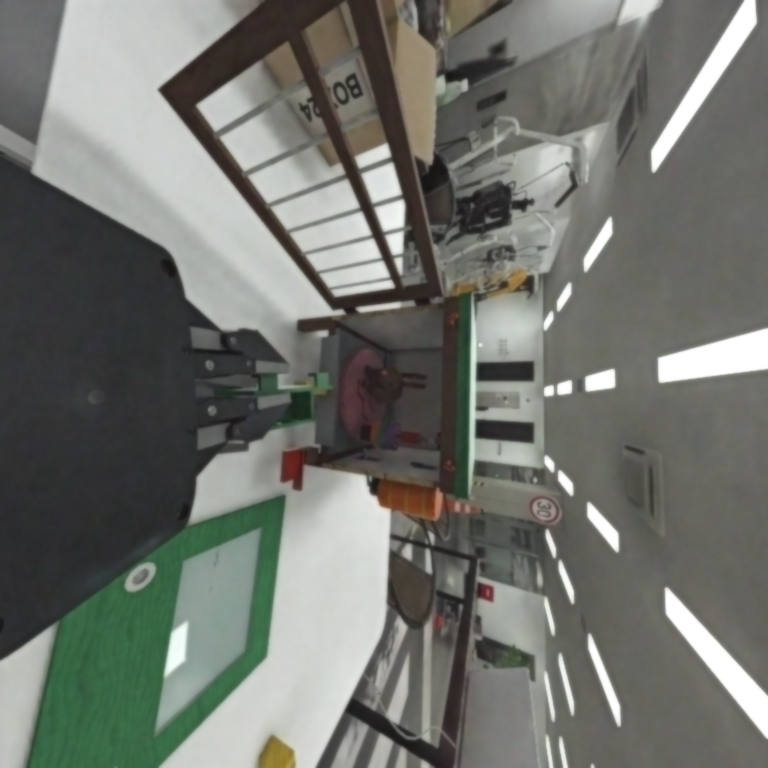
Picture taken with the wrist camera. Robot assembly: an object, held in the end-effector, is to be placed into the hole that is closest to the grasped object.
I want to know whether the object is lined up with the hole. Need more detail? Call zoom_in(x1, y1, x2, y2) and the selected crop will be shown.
zoom_in(100, 220, 430, 550)
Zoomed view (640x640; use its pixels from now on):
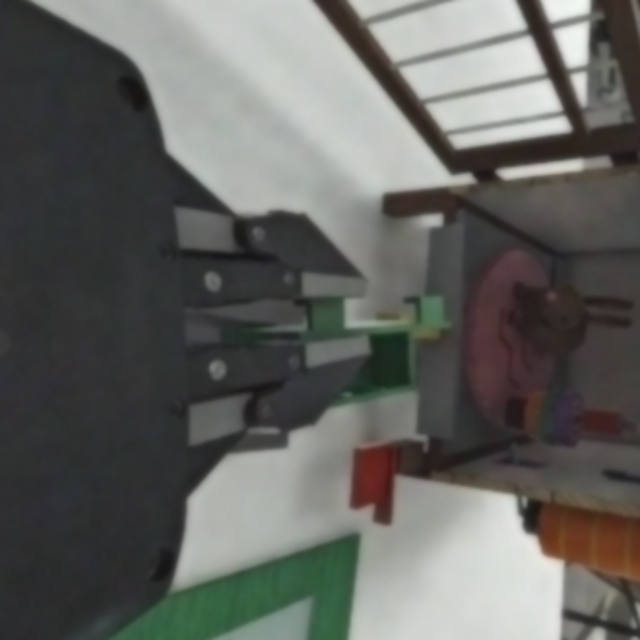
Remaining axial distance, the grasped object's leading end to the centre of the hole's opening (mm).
28 mm
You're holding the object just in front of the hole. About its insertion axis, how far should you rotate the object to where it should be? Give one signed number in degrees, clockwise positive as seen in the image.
+11°
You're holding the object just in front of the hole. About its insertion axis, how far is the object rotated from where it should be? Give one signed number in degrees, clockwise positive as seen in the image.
-11°
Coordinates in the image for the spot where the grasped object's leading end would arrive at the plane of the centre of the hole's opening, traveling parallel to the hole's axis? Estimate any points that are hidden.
(261, 359)
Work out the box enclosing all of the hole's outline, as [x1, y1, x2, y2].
[60, 294, 276, 407]
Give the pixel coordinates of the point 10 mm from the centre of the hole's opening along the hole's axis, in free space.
(204, 359)
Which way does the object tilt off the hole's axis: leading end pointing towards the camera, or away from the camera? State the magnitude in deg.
away, 10°
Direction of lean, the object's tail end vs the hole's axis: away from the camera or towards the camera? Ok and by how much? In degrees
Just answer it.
towards, 10°
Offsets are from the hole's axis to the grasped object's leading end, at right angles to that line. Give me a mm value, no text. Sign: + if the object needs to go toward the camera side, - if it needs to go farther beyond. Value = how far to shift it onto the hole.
30
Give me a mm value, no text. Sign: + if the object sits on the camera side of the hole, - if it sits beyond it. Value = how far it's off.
-30
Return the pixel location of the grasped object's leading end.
(306, 362)
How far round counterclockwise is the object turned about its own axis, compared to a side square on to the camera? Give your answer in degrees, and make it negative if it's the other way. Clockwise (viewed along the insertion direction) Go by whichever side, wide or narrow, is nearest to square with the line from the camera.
11
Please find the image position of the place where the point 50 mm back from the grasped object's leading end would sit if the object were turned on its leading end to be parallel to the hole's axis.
(401, 368)
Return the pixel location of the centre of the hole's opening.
(188, 358)
